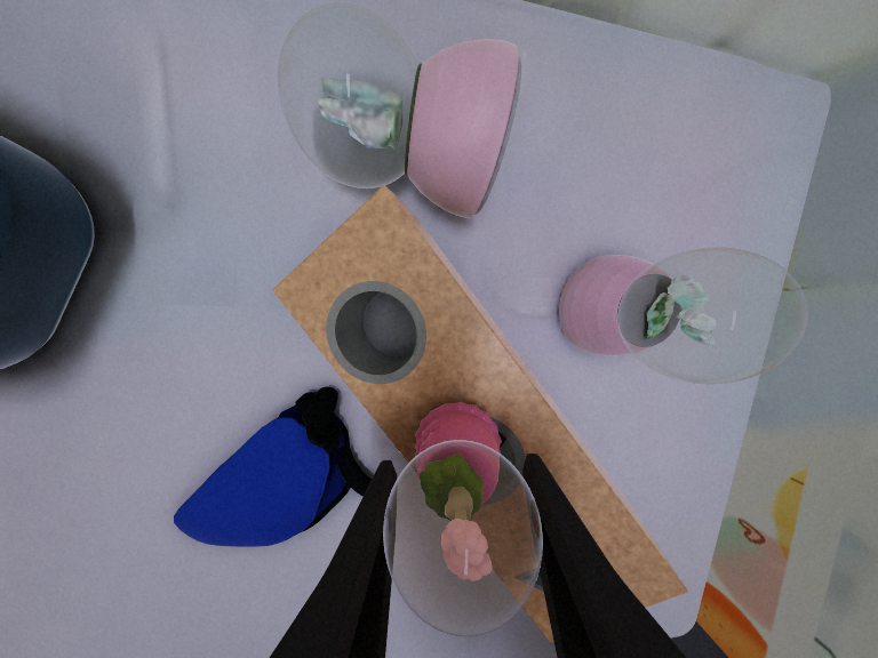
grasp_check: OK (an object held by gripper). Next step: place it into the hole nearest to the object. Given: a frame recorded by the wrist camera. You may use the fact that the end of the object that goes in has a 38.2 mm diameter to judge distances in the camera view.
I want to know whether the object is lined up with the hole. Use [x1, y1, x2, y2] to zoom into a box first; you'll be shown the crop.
[270, 298, 630, 658]
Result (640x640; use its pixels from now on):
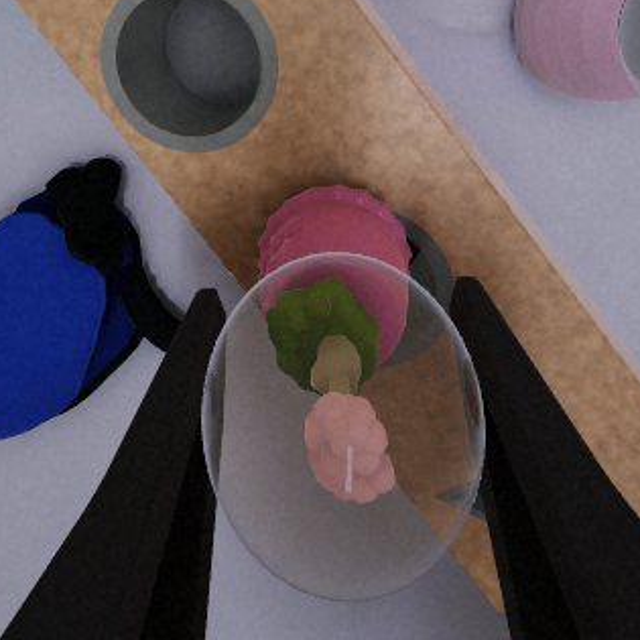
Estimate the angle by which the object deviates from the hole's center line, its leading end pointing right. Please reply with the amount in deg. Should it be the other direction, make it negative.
-6
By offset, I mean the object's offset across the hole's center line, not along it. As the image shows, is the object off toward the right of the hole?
No
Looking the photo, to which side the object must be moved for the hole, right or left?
Right
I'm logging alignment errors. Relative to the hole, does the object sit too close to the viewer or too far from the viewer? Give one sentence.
It sits too close to the viewer.
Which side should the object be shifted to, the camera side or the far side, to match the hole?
The far side, 11.8 mm.
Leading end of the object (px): (334, 252)
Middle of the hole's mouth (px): (360, 288)
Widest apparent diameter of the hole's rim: 150 px
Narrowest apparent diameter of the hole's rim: 131 px
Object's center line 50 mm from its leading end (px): (341, 438)
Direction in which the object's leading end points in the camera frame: [0.04, -0.17, 0.99]
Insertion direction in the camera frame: [0.15, -0.17, 0.97]
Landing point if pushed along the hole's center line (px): (335, 243)
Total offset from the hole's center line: 14.1 mm
